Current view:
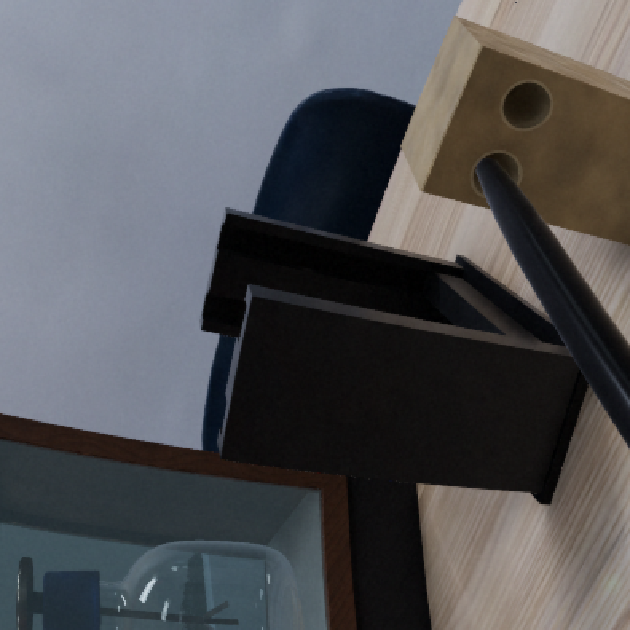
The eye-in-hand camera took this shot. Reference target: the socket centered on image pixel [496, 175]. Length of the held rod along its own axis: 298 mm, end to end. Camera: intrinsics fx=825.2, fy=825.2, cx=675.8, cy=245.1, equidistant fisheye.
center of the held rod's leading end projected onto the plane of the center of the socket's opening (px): [473, 146]
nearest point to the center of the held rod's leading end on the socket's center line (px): [510, 196]
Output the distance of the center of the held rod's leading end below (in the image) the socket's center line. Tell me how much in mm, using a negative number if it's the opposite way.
-12
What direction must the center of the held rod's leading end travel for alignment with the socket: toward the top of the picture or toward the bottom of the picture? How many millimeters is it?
12 mm down
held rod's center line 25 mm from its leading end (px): [508, 202]
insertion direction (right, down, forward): [-0.45, -0.48, 0.75]
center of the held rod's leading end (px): [486, 166]
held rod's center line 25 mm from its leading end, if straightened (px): [510, 203]
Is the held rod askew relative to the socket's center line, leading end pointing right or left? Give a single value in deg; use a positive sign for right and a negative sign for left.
+1.0
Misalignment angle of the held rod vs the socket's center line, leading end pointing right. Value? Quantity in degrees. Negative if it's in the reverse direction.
+1.0
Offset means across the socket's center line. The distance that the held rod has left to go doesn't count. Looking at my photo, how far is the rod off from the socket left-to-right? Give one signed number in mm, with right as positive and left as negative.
-6 mm
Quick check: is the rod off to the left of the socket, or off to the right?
It's off to the left.
